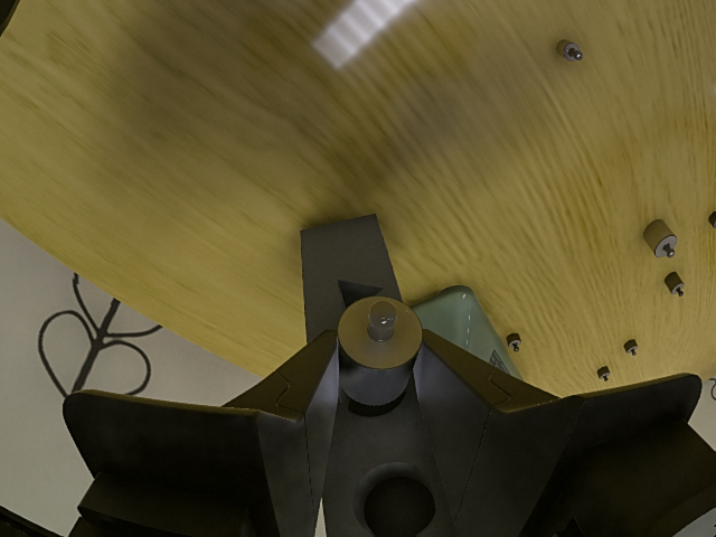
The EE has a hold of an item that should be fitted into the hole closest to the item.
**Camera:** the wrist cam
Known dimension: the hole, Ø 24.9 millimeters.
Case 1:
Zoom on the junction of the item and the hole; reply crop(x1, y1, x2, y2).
crop(300, 270, 470, 440)
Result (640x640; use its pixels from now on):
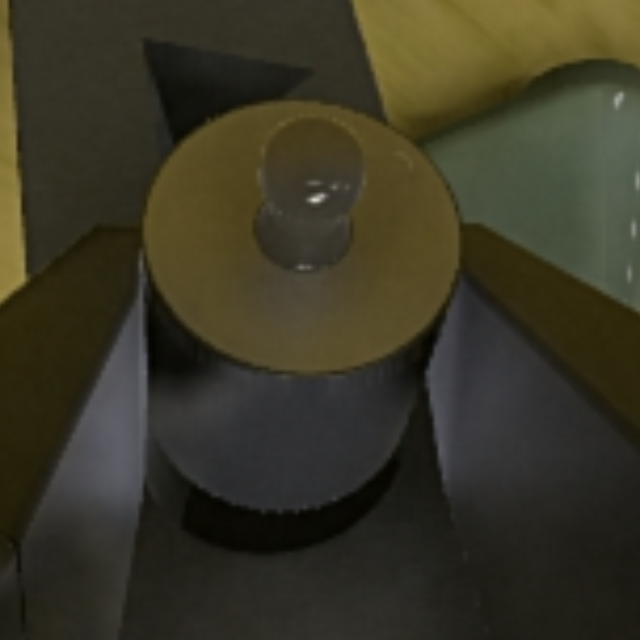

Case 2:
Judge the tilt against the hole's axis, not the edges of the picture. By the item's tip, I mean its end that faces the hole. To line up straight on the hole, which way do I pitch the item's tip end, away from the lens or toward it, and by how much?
Toward the lens, 6°

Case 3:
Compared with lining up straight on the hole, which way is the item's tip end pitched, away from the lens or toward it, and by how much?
Away from the lens, 6°

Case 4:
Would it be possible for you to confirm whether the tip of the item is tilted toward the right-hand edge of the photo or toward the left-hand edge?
It is tilted toward the left-hand edge.

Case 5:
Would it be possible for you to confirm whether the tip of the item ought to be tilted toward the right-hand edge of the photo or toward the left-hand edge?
It ought to be tilted toward the right-hand edge.

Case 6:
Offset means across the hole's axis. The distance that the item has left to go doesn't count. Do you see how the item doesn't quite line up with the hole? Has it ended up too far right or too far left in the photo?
It's ended up too far right.

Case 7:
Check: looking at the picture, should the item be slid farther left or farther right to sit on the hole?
Farther left
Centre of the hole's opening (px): [271, 428]
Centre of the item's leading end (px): [277, 387]
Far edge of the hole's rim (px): [240, 318]
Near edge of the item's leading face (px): [309, 509]
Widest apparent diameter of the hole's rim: 273 px
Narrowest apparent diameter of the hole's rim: 238 px
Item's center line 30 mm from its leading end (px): [307, 205]
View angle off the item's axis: 25 degrees
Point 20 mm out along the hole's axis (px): [238, 317]
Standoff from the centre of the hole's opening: 8 mm
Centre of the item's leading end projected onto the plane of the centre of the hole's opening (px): [288, 426]
